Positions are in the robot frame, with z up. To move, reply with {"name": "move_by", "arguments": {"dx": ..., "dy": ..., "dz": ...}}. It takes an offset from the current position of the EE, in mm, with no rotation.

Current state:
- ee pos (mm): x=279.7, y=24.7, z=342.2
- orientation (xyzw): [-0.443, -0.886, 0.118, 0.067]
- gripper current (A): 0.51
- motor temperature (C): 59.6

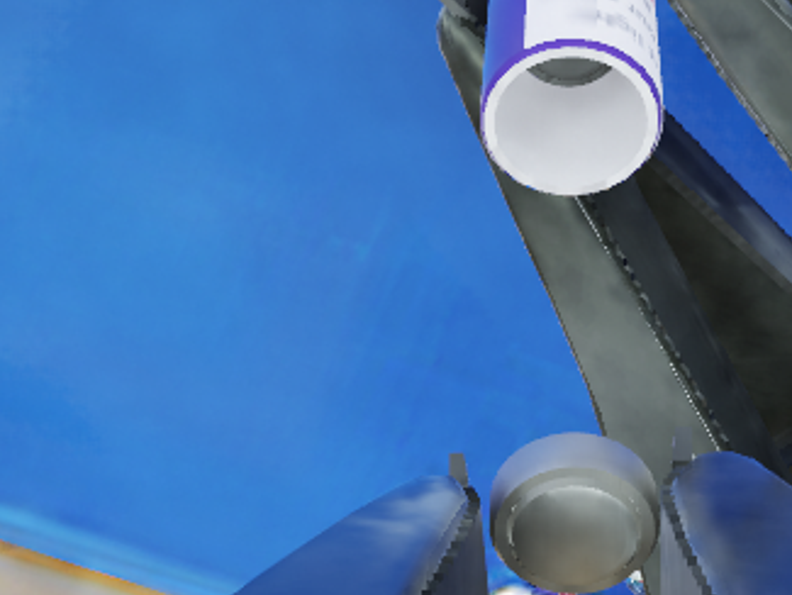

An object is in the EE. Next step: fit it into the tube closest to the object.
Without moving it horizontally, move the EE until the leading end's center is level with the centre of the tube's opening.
{"name": "move_by", "arguments": {"dx": 0.0, "dy": 0.0, "dz": -35.2}}
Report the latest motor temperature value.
59.6 C
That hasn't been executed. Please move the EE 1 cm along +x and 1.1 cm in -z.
{"name": "move_by", "arguments": {"dx": 10.0, "dy": 0.0, "dz": -11.0}}
